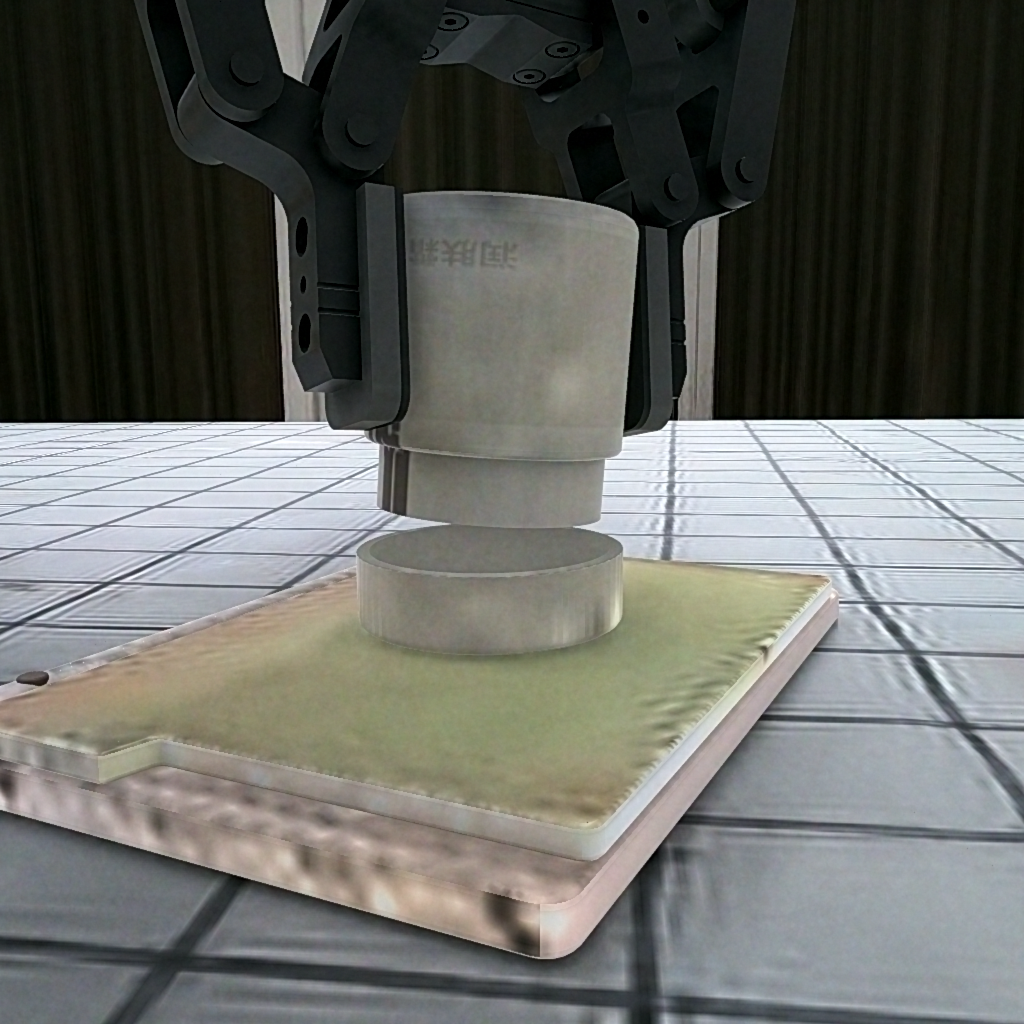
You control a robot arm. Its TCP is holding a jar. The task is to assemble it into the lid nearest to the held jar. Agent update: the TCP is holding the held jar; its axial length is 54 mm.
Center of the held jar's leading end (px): (489, 509)
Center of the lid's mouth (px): (489, 546)
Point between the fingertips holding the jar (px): (503, 402)
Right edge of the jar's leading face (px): (600, 516)
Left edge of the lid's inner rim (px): (368, 548)
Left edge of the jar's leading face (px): (377, 502)
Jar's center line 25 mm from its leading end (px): (497, 374)
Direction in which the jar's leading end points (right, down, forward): [-0.06, 0.99, 0.14]
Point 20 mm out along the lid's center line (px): (488, 433)
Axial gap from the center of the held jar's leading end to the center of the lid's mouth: 5 mm
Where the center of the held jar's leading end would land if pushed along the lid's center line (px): (489, 533)
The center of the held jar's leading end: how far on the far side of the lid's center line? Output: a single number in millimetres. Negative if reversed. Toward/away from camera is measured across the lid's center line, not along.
12
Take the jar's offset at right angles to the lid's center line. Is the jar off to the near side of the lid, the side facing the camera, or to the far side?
far
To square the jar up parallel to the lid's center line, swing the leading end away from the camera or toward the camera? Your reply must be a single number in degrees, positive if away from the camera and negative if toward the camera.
2
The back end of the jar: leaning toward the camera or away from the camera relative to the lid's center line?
Away
